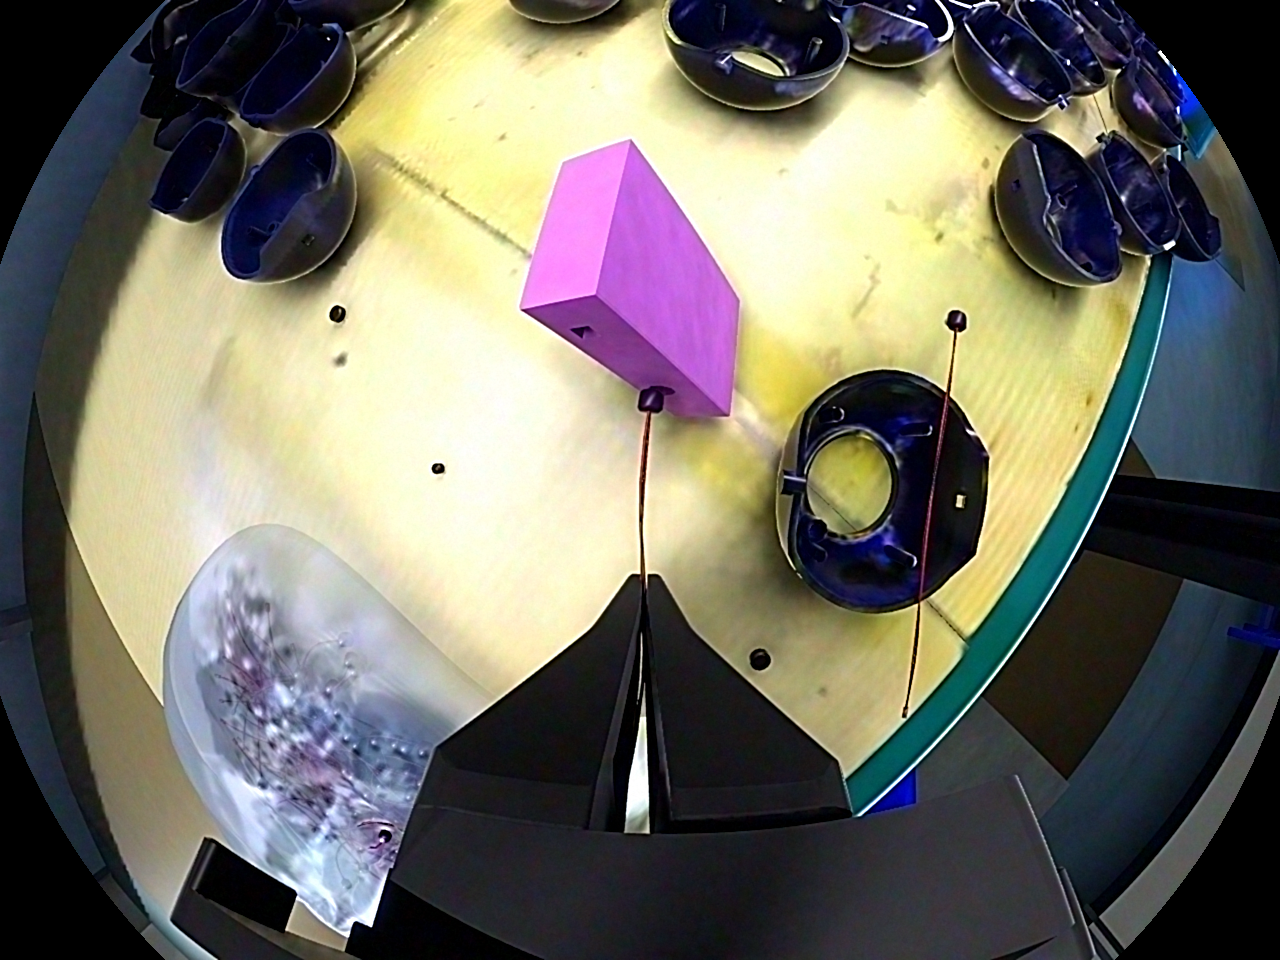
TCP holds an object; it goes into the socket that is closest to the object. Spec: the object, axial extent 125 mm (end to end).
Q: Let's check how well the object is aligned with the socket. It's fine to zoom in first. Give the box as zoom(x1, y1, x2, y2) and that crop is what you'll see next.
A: zoom(600, 350, 770, 520)
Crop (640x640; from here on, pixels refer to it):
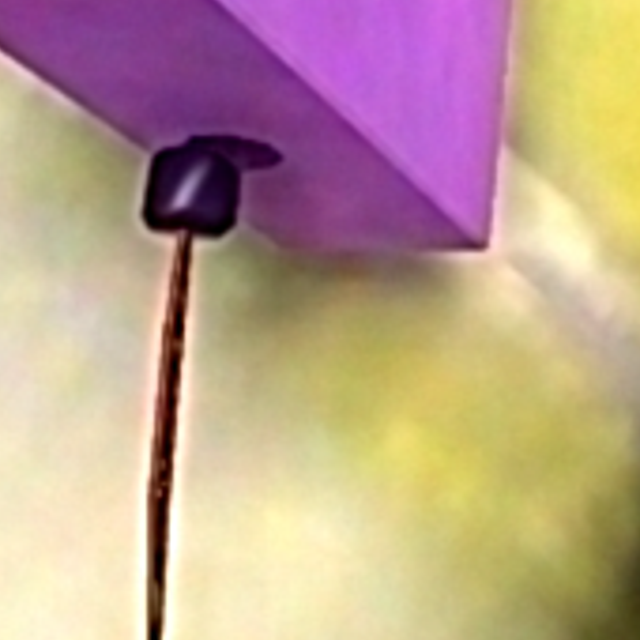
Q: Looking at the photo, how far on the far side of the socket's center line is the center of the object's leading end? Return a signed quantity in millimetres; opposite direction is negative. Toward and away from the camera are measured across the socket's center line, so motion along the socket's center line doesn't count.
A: -3.4
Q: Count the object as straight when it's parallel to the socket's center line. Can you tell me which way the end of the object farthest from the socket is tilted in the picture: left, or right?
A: Right
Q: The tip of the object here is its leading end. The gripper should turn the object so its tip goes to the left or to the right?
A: So the tip goes to the right.
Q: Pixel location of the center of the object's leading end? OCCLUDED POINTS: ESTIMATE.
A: x=192, y=156
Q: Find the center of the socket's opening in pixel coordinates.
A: x=235, y=154
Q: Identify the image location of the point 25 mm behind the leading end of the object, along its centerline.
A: x=161, y=541
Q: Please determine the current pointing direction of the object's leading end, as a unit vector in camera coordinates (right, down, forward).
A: [0.08, -0.99, 0.13]
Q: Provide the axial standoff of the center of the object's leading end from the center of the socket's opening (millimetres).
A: 1.7 mm
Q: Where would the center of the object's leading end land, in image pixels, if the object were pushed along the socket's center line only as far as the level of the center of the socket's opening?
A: x=196, y=132
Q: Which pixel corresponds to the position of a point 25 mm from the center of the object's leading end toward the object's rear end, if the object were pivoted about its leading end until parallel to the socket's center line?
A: x=138, y=538
